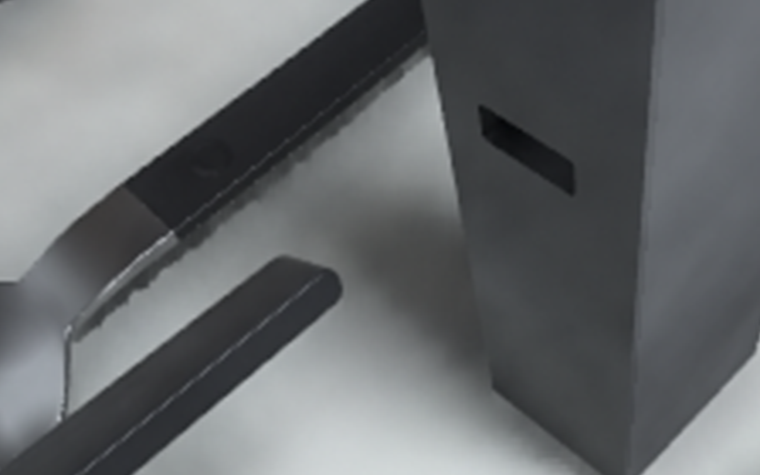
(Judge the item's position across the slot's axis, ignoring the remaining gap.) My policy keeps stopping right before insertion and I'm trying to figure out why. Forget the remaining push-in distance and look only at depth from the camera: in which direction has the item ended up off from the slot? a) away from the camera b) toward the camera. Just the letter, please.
a
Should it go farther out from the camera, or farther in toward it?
Farther in toward the camera, 3.3 mm.
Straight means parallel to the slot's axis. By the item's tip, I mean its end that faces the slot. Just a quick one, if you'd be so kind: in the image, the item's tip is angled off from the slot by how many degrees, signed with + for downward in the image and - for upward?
+3.0°
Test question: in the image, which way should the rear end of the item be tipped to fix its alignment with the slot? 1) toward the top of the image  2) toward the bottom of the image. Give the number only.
2
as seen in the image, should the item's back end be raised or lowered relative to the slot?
it should be lowered.
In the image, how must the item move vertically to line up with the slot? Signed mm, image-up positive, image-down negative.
-4.1 mm
